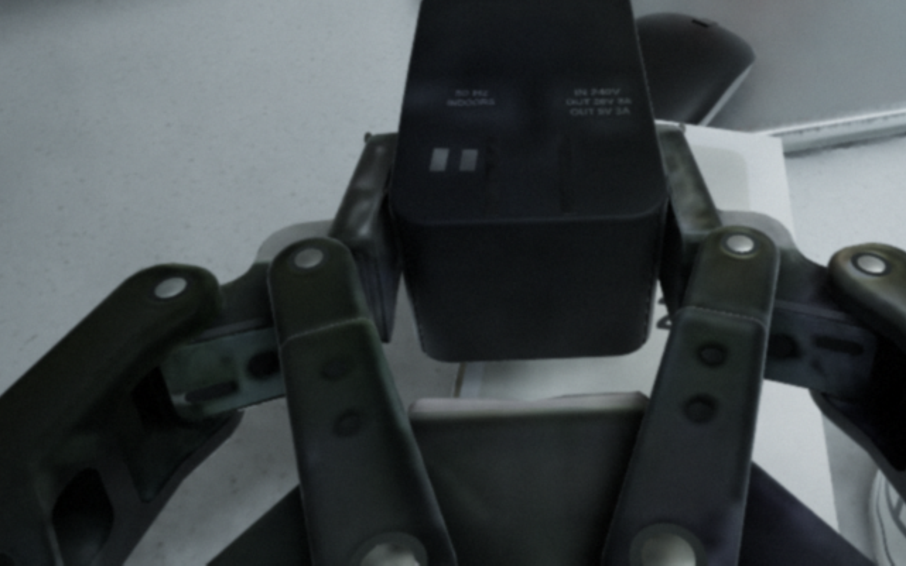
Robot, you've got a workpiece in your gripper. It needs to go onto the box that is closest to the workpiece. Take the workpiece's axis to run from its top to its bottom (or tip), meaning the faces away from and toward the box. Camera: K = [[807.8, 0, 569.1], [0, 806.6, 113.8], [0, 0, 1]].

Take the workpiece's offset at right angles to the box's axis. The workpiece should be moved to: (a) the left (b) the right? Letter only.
b
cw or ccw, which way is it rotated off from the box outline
ccw
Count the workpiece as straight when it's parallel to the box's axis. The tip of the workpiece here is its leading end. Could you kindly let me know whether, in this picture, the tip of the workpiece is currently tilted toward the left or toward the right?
The tip is tilted toward the right.
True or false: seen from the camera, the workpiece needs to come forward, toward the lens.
False
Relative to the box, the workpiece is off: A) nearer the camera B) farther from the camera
A
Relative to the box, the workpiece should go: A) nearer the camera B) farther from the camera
B
